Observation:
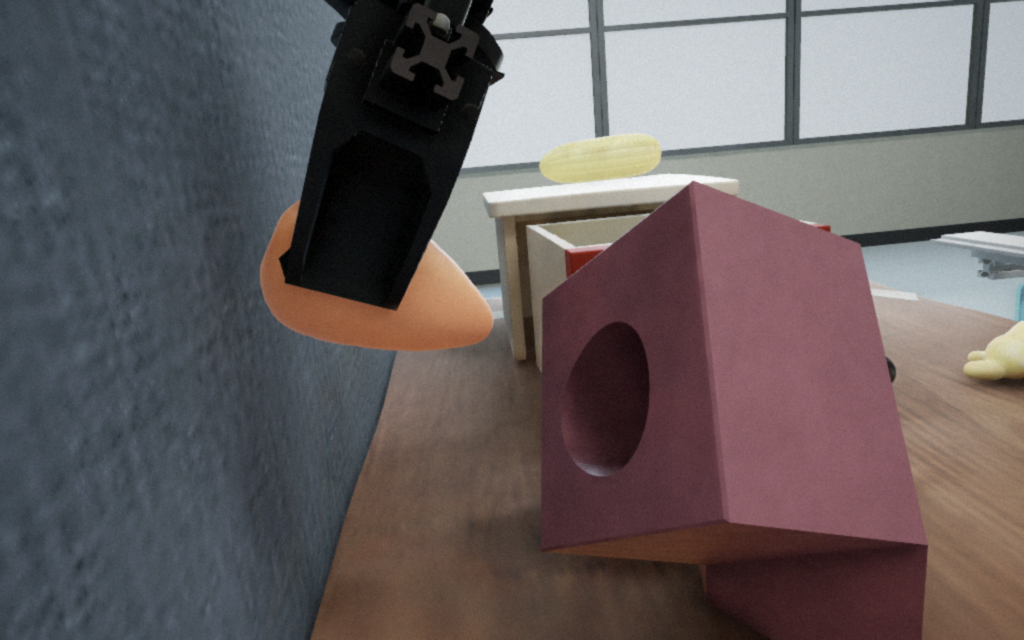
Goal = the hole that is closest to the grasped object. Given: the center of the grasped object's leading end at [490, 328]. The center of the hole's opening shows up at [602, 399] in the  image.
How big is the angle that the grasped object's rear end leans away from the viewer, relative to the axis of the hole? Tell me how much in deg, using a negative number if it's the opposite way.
+2

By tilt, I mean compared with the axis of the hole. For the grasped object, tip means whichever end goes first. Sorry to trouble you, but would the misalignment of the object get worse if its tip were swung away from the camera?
No

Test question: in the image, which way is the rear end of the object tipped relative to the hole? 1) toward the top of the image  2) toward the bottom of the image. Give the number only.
1

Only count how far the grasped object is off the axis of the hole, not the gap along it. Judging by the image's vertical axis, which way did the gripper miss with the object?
Up

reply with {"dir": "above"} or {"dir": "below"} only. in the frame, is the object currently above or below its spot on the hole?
{"dir": "above"}

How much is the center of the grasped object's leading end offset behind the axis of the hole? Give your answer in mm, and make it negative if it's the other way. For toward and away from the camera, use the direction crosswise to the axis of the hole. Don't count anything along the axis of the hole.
+16.2

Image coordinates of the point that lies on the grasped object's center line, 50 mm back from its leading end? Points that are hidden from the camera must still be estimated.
[281, 246]

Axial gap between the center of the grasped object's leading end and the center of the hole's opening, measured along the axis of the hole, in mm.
24.0 mm

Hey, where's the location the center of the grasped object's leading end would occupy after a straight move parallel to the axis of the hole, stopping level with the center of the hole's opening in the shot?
[576, 348]
